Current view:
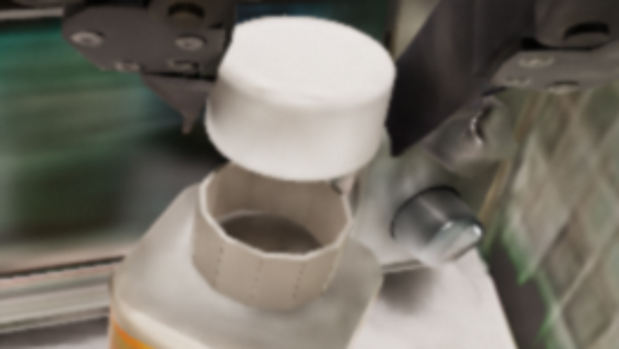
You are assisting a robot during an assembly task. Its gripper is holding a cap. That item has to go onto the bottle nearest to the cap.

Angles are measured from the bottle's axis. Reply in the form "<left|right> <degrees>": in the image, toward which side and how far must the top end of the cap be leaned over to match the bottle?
right 4
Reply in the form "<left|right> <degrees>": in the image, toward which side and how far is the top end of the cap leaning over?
left 4
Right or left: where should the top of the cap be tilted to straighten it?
right
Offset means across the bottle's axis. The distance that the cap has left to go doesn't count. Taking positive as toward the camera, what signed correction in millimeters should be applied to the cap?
+17.7 mm
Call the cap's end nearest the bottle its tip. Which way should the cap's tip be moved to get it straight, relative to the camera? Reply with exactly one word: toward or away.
away
